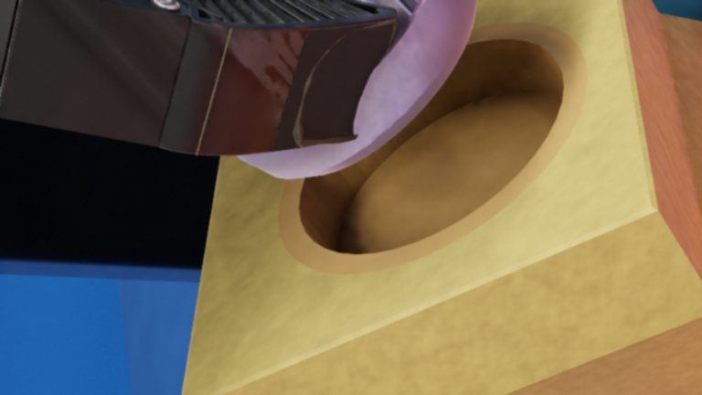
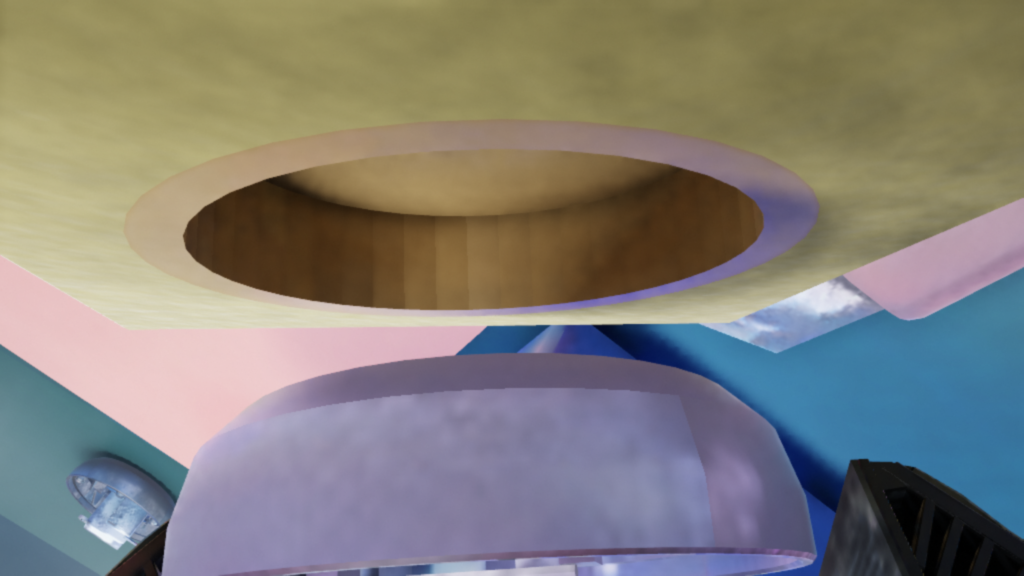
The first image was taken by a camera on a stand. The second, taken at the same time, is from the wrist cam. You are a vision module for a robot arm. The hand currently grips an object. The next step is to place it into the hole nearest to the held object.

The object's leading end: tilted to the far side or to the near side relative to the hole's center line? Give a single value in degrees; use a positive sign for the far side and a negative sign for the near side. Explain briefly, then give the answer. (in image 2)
If it were straight, the object would be seen about 87° from end-on
It's seen about 77° from end-on
Its back end leans 87 - 77 = 10° to the near side, so its leading end points to the far side
Answer: 10
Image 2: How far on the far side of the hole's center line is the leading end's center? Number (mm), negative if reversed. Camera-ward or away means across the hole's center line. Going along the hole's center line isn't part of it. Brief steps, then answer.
Image 2: leading end at (488, 429), hole at (478, 256)
Image 1: leading end at (376, 74), hole at (427, 142)
Let g be the gap along the axis, d the offset away from image 2's camera, and s the offset to the right in image 2
s ≈ 0.4 mm
In image 2 it looks 19.4 mm out along the axis: 0.97 g + 0.26 d = 19.4
In image 1 it looks -0.6 mm across the axis (right is positive): 0.98 d + 0.2 s = -0.6
Solving: g = 20.2 mm, d = -0.7 mm
Answer: -0.7
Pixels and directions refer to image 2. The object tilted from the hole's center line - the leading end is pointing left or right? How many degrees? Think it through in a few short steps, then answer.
Leading end at (488, 429)
10 mm back along its center line: (491, 521)
If it were straight, that would be at (491, 521)
The difference has a component of 0.3 px right
At about 9.23 px/mm, that's 0.3 / 9.23 = 0.0 mm
Its back end leans asin(0.0 / 10) = 0° that way
Answer: 0 degrees
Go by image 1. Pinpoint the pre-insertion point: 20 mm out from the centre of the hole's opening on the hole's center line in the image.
(380, 74)
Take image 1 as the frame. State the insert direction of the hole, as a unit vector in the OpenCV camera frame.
[0.52, 0.69, 0.51]
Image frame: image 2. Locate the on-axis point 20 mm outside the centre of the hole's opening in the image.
(484, 426)
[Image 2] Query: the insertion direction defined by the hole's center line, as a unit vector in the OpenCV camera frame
[-0.04, -0.97, 0.22]
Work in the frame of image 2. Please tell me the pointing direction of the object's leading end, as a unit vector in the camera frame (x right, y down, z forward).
[-0.05, -0.92, 0.39]
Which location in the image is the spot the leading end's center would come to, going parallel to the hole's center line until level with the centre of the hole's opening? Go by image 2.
(482, 254)
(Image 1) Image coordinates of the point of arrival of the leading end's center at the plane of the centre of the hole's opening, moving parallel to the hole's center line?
(424, 142)
